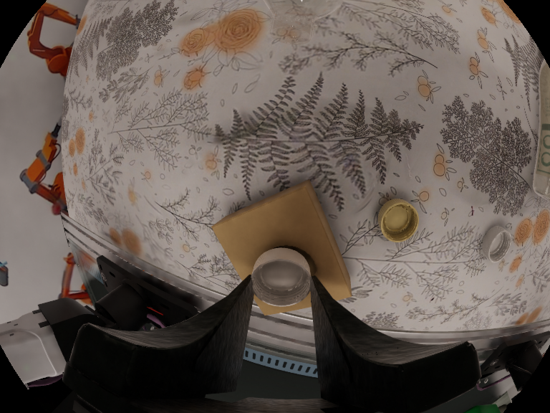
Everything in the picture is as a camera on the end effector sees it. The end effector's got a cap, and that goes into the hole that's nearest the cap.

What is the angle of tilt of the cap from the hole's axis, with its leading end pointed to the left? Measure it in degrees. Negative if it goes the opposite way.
11
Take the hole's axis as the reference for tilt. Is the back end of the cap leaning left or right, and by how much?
Right, 11°
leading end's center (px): (281, 270)
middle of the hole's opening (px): (288, 270)
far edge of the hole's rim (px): (280, 289)
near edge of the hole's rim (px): (297, 247)
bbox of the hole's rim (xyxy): [261, 245, 316, 291]
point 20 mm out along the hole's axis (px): (282, 286)
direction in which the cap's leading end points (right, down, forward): [0.06, -0.30, 0.95]
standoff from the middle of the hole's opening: 4.4 mm
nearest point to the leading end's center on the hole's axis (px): (287, 273)
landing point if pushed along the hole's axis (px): (283, 267)
